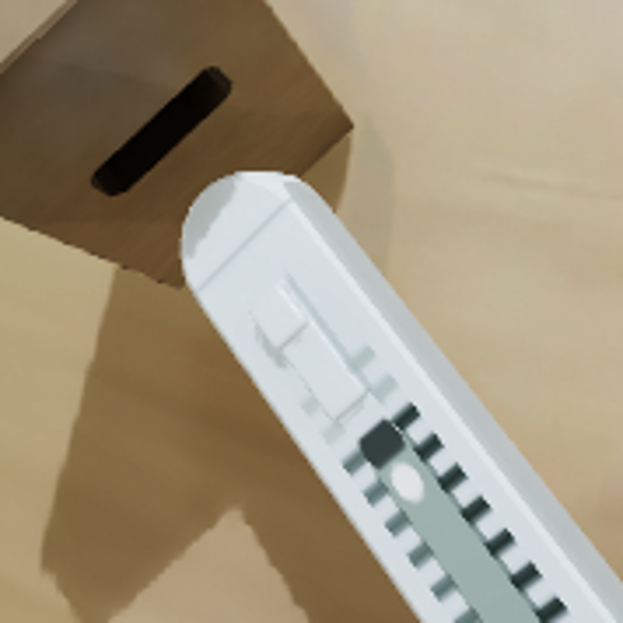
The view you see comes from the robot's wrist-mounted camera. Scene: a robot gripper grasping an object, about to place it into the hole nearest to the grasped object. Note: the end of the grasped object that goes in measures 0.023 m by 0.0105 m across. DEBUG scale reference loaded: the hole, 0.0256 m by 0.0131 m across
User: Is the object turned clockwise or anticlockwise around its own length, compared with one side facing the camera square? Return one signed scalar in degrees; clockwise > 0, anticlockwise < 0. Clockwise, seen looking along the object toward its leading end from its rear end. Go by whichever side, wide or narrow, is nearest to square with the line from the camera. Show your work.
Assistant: Across its leading end, its midline runs from [193, 215] to [241, 166]
Square to the camera, that would run from [186, 213] to [247, 169]
So it's rolled about 24° anticlockwise
Answer: -24
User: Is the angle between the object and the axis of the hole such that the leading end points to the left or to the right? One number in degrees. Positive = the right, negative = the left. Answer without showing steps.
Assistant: 5
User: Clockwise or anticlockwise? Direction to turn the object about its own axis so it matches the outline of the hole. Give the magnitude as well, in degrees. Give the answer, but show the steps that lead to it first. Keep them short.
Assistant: Across its leading end, its midline runs from [193, 215] to [241, 166]
Matched to the hole, that would run from [187, 214] to [246, 167]
So it's rolled about 18° anticlockwise
Answer: clockwise, 18°
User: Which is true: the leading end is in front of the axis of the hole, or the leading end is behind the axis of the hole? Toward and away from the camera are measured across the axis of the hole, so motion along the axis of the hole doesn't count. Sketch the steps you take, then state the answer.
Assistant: Leading end at [216, 191], hole at [163, 133]
Gap along the axis ≈ 10.8 mm
Pushed straight in, it lands at [173, 142]
Its miss has a component of 13.5 px away from the viewer
Scale that way ≈ 2.74 px/mm
Offset = 13.5 / 2.74 = 4.9 mm
Answer: behind
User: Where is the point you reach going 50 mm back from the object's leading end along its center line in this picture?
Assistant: [420, 469]
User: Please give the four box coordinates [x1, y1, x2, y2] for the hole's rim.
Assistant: [90, 68, 231, 196]
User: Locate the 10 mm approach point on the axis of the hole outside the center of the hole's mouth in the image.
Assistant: [204, 180]
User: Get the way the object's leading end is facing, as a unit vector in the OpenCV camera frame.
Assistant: [-0.57, -0.73, 0.37]
